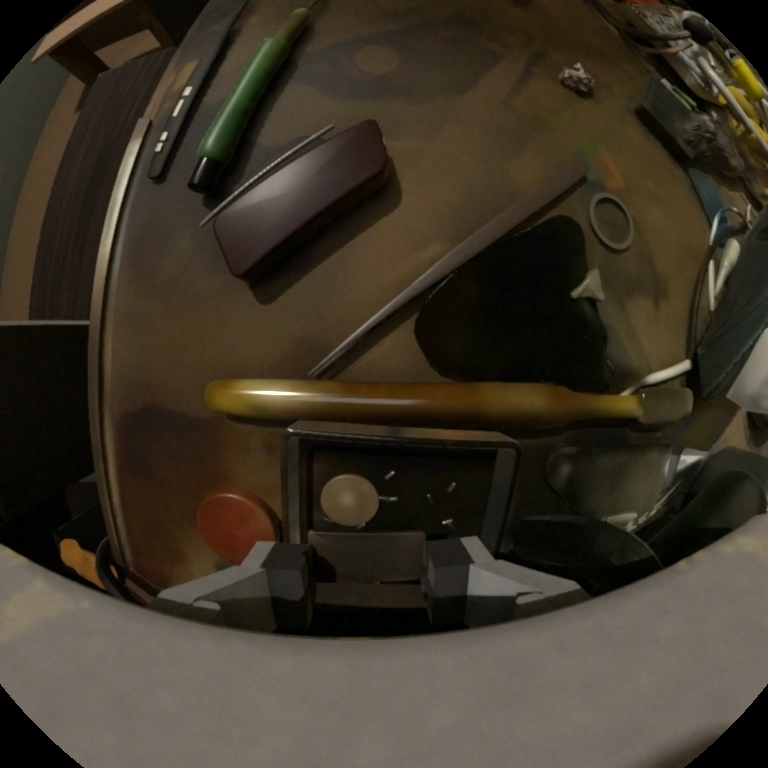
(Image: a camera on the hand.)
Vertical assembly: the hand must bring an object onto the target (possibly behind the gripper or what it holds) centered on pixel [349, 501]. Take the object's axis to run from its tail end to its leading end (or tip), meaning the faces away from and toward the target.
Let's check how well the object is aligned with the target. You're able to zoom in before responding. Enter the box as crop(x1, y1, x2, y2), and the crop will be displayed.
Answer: crop(300, 440, 470, 610)
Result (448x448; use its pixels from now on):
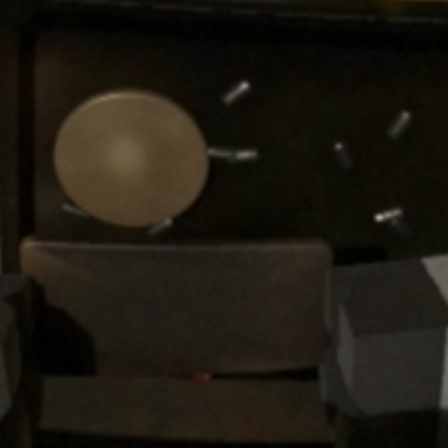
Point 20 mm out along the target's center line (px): (120, 247)
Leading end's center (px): (179, 302)
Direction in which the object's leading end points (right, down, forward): [-0.05, 0.00, 1.00]
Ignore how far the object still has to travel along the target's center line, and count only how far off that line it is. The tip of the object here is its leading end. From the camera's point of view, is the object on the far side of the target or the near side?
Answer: The far side
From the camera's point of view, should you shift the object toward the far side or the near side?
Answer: The near side
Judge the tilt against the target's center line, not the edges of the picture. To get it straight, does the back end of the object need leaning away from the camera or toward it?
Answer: Away from the camera
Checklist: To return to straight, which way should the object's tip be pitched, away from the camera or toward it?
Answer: The tip should be pitched 8° toward the camera.
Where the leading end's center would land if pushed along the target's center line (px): (181, 177)
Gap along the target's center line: 0.0273 m
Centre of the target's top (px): (131, 163)
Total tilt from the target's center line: 8°
